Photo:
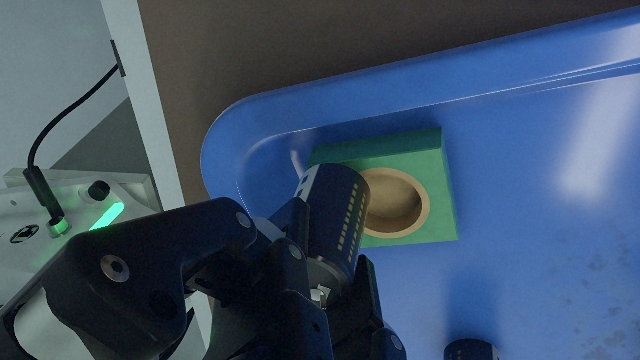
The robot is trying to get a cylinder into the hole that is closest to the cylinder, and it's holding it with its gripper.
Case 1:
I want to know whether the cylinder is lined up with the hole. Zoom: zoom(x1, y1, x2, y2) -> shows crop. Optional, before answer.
zoom(140, 50, 450, 360)
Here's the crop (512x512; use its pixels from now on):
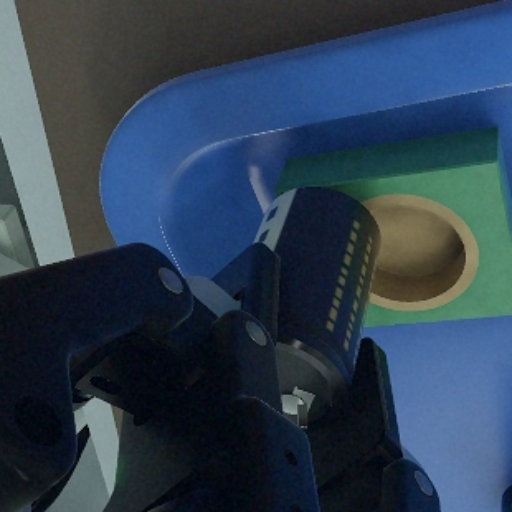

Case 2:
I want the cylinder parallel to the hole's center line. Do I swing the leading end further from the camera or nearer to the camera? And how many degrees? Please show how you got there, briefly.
Leading end at [321, 233]
30 mm back along its center line: [296, 315]
If it were straight, that would be at [298, 313]
The difference has a component of 2.5 px further from the camera
At about 3.24 px/mm, that's 2.5 / 3.24 = 0.8 mm
Its rear end leans asin(0.8 / 30) = 2° that way, so its leading end points nearer to the camera
So: further, 2 degrees

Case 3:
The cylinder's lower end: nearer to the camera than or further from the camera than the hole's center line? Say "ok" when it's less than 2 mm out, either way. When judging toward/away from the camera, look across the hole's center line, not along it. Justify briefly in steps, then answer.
Leading end at [321, 233], hole at [403, 255]
Gap along the axis ≈ 3.1 mm
Pushed straight in, it lands at [323, 226]
Its miss has a component of 10.9 px nearer to the camera
Scale that way ≈ 3.08 px/mm
Offset = 10.9 / 3.08 = 3.5 mm
So: nearer
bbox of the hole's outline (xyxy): [342, 205, 465, 301]
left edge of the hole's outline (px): [343, 242]
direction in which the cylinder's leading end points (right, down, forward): [0.21, -0.59, 0.78]
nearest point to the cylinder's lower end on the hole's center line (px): [402, 262]
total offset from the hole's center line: 21.6 mm
